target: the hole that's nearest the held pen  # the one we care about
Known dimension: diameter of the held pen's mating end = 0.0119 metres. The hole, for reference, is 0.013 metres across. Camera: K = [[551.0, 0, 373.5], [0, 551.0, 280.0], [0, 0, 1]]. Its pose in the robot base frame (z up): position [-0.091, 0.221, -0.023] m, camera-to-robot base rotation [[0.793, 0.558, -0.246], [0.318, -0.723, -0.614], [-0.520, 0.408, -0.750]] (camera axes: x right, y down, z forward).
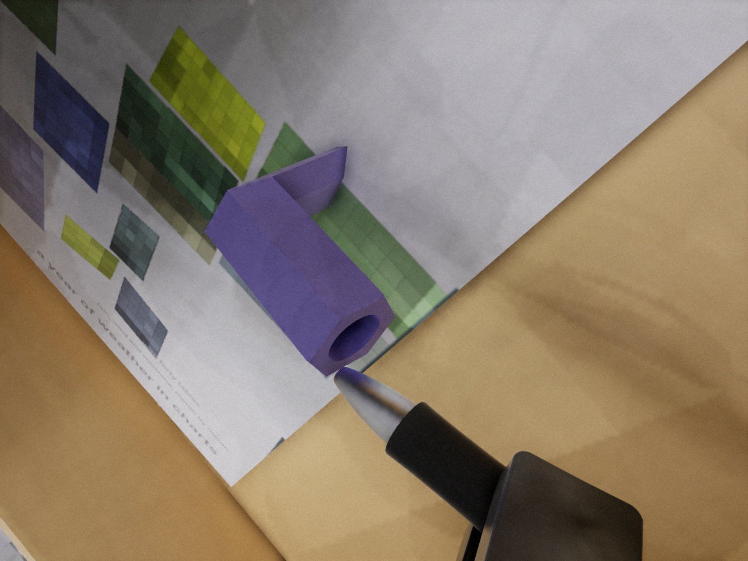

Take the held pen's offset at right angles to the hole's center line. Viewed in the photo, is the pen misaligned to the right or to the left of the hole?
Left
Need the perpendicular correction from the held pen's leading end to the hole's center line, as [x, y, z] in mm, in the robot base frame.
[1.4, 4.8, -4.8]
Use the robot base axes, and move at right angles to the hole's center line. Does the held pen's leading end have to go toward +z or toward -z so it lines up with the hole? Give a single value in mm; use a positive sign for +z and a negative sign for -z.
-5
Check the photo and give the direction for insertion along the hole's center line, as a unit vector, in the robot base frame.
[-0.96, 0.00, -0.28]
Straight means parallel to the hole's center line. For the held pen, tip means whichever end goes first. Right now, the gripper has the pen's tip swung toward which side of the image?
Left
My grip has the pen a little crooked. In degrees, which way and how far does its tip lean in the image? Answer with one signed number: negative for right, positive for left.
11°
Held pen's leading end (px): [339, 373]
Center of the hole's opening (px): [354, 338]
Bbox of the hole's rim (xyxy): [328, 314, 379, 361]
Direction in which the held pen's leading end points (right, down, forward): [-0.75, -0.52, 0.40]
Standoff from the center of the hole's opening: 3 mm
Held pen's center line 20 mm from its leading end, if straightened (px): [403, 452]
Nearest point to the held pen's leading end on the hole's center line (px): [364, 350]
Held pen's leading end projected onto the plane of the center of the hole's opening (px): [329, 361]
